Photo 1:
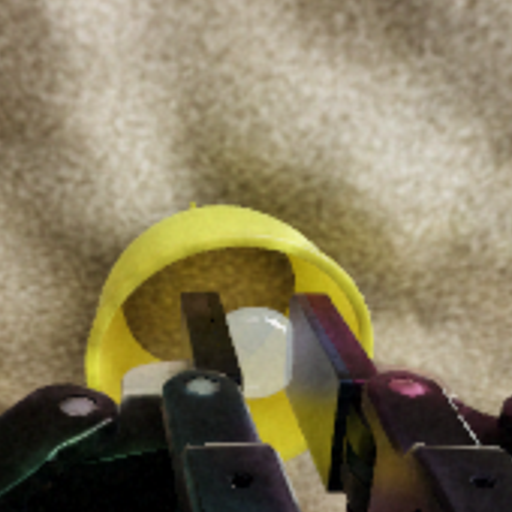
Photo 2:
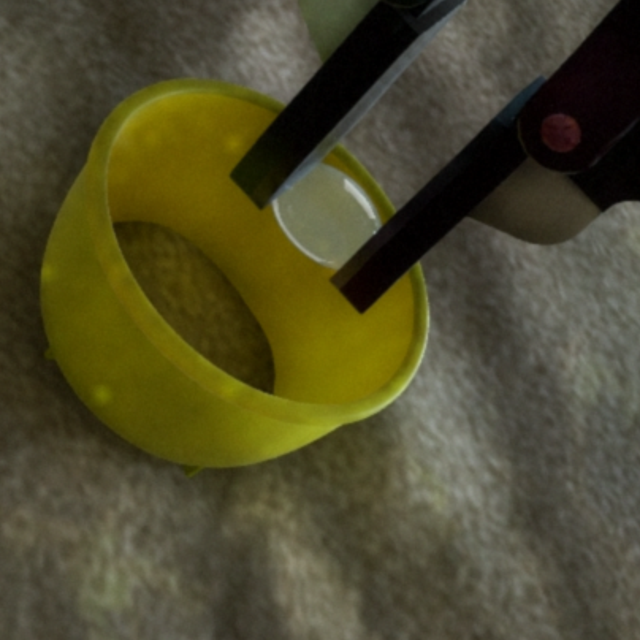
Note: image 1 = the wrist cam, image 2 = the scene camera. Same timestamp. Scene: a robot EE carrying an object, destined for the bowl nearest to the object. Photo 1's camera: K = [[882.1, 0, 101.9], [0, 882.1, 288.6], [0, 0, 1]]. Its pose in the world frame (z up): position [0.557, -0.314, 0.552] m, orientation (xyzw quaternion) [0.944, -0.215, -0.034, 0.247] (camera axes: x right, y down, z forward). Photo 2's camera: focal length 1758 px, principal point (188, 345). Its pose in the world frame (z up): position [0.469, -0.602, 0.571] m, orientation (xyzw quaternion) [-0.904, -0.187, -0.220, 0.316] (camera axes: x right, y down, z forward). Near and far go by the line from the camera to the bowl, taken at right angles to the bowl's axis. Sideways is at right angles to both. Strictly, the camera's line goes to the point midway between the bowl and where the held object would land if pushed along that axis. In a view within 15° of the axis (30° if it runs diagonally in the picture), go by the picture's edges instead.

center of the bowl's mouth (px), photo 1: (230, 366)
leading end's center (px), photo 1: (249, 345)
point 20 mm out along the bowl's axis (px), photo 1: (248, 426)
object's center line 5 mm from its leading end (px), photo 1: (254, 356)
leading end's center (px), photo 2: (313, 228)
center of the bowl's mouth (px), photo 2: (269, 240)
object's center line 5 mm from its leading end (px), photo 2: (334, 207)
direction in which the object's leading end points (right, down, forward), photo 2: [-0.56, 0.57, 0.60]
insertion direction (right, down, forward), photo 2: [-0.52, 0.49, 0.70]
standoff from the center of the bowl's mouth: 2.5 mm
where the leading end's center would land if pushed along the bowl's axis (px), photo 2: (304, 237)
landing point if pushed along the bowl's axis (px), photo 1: (247, 339)

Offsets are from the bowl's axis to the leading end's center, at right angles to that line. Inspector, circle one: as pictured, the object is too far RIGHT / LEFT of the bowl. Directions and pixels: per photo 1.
Right

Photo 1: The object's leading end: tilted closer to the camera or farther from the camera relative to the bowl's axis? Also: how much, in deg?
8 deg farther

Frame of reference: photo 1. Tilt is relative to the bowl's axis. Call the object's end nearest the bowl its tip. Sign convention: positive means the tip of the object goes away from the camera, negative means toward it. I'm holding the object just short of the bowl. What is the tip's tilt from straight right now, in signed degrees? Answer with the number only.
8

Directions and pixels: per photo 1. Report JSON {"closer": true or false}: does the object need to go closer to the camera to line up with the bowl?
{"closer": false}

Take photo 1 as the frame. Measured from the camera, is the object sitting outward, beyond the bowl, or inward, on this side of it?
Inward
